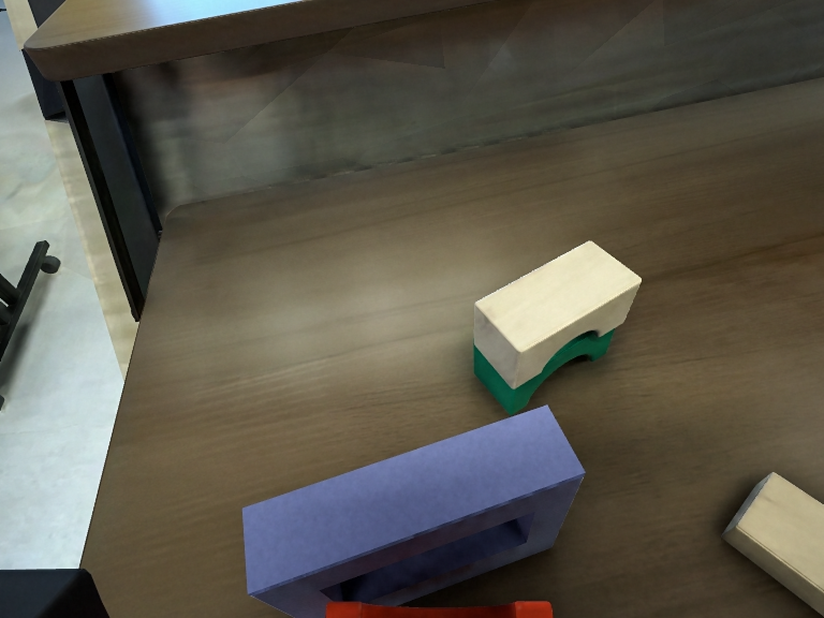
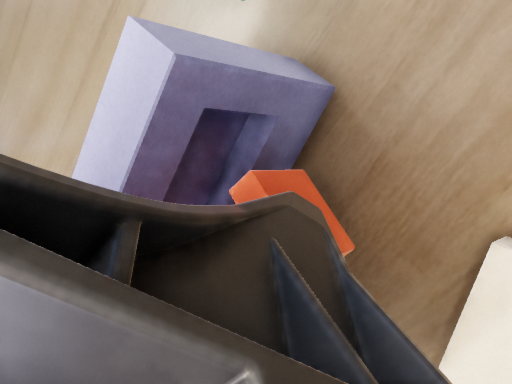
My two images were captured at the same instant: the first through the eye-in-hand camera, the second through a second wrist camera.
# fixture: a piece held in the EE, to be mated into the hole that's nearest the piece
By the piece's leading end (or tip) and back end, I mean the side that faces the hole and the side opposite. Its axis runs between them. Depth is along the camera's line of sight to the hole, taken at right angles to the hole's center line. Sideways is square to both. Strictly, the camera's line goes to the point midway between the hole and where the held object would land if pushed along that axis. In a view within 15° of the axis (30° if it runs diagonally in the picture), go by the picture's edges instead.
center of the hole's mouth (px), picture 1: (434, 564)
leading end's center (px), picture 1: (437, 605)
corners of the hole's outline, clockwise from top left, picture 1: (318, 590), (535, 511), (526, 542), (345, 610)
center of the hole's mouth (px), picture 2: (203, 198)
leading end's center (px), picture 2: (215, 226)
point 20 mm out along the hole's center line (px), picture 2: (241, 237)
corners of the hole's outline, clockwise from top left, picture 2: (204, 107), (279, 116), (202, 264), (127, 279)
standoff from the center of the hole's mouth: 11.2 mm
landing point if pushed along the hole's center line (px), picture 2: (194, 204)
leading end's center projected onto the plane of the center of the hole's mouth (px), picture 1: (425, 565)

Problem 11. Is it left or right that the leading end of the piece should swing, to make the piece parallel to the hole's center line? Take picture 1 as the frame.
left

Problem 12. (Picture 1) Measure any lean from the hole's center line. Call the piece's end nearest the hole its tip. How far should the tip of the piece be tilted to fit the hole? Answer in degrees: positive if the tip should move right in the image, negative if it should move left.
-18°

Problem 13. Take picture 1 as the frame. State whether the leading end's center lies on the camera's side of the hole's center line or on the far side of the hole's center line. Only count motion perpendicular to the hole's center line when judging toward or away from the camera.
camera's side

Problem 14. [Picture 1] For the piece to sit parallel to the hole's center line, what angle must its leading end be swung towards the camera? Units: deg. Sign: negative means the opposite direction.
-4

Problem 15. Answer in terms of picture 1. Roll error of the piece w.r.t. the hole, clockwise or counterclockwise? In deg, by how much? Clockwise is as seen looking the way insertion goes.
clockwise, 4 degrees

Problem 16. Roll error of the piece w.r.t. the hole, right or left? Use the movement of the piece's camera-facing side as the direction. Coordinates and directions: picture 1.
right
